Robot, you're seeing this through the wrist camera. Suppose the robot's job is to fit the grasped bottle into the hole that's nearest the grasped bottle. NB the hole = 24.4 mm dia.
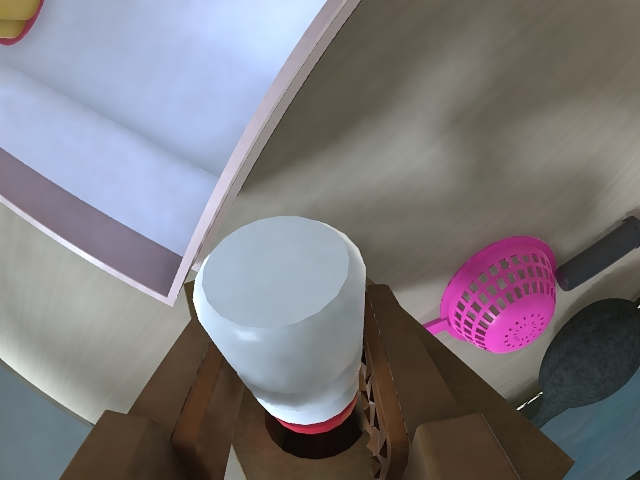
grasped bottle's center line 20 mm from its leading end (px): (300, 354)
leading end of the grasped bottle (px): (312, 391)

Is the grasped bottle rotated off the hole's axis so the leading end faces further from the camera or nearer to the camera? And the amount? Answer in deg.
12 degrees further

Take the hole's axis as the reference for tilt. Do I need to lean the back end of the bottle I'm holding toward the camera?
No.

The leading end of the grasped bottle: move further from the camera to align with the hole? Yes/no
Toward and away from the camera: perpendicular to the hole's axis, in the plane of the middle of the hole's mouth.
no

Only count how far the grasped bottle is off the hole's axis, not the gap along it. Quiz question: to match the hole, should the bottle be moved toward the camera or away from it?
Toward it
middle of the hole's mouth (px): (315, 411)
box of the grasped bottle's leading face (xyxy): [267, 352, 357, 435]

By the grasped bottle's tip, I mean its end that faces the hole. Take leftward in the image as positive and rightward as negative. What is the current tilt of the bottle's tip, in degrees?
-2°

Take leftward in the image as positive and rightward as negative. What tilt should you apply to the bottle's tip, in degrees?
2°
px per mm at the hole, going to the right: 4.3
